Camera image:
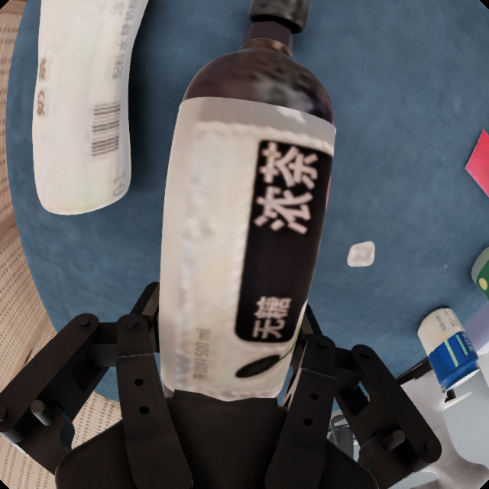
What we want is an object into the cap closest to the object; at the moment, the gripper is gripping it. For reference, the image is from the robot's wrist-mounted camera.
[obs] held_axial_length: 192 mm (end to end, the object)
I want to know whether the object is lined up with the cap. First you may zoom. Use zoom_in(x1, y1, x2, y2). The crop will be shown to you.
zoom_in(150, 0, 350, 200)
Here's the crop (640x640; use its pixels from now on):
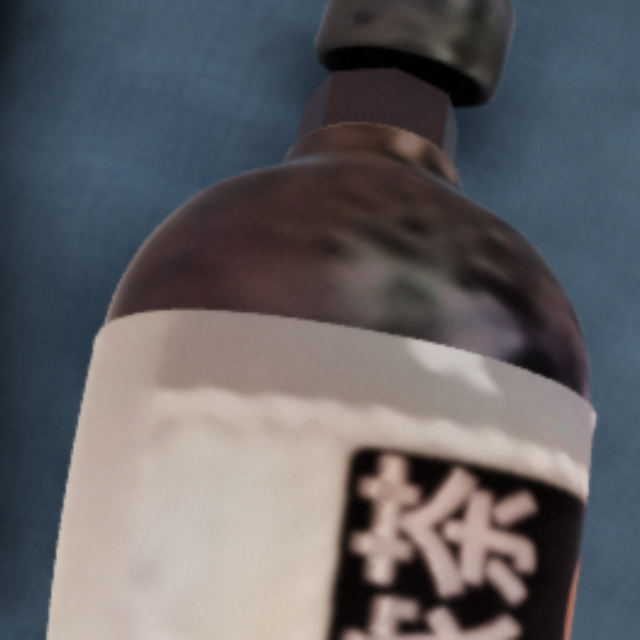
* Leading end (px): [382, 113]
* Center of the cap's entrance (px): [403, 76]
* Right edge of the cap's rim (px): [482, 99]
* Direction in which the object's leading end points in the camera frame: [0.14, -0.97, -0.20]
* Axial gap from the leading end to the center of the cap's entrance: 7.3 mm
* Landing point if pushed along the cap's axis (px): [393, 74]
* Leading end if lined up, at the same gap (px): [392, 115]

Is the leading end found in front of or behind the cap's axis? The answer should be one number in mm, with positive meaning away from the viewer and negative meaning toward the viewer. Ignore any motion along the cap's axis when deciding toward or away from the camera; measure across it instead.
0.1

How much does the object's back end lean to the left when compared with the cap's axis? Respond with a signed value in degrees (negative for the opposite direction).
-5

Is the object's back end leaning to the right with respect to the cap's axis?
Yes

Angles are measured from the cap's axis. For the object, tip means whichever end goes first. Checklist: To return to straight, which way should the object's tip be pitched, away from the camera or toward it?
The tip should be pitched 24° toward the camera.

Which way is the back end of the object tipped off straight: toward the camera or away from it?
The back end is tipped toward the camera.

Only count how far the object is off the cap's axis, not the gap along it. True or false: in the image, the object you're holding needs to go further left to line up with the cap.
False

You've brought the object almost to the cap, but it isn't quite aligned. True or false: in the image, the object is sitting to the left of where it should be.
True
